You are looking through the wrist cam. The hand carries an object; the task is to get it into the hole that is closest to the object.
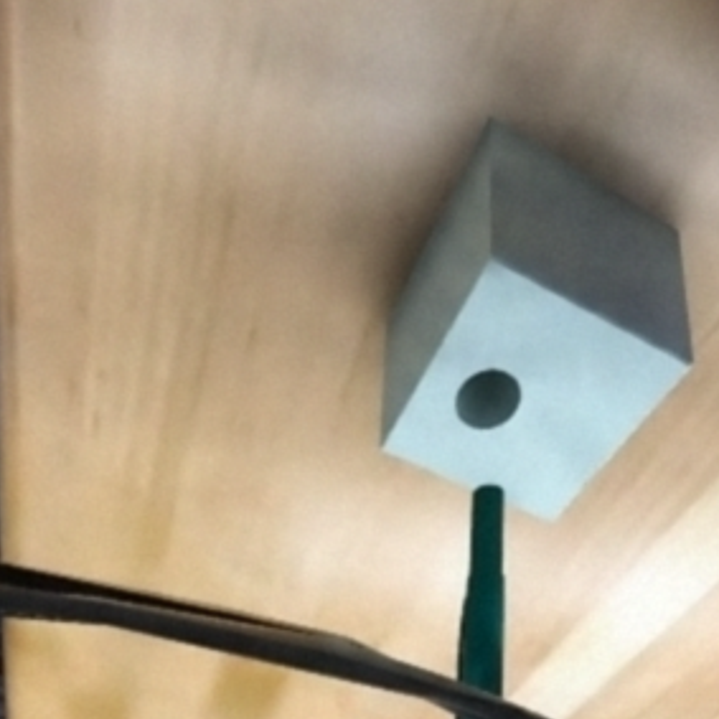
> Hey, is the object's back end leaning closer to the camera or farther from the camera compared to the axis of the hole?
farther
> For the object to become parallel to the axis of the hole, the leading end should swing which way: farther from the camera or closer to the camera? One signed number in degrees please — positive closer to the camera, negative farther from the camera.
-20
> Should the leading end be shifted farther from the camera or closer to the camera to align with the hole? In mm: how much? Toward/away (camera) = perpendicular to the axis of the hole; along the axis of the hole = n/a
closer, 1.7 mm
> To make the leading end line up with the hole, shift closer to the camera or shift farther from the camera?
closer
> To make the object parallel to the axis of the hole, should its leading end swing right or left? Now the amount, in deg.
left, 2°
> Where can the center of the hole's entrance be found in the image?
[487, 400]
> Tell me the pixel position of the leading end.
[488, 490]
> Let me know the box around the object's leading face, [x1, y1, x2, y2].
[471, 482, 504, 498]
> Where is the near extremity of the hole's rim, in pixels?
[487, 369]
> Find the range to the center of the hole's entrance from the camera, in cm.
19.3 cm
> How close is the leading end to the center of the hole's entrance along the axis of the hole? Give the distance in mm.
20.5 mm
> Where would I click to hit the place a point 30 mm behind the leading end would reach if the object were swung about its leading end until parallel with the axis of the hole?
[488, 624]
